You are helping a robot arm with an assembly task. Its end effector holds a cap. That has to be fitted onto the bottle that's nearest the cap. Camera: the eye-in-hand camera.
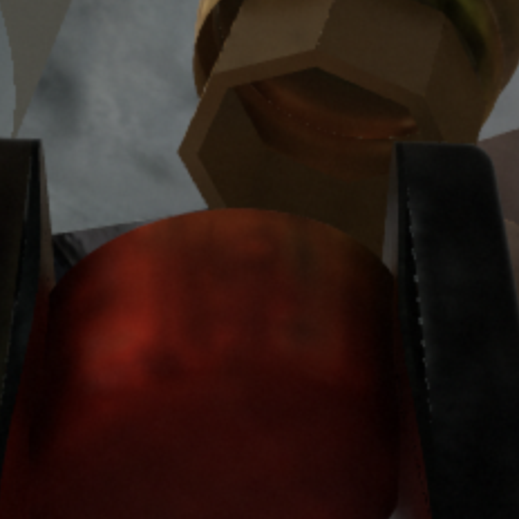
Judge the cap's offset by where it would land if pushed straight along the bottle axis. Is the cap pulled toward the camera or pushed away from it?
pushed

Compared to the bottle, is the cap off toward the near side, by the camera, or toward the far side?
Toward the far side, 3.9 mm.

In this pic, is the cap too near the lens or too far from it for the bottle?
Too far

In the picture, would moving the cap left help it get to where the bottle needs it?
No

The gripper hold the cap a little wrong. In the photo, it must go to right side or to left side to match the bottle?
Right side

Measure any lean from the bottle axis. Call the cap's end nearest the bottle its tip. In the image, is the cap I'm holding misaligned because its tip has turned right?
No

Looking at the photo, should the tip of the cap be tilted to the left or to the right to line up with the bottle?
To the right.
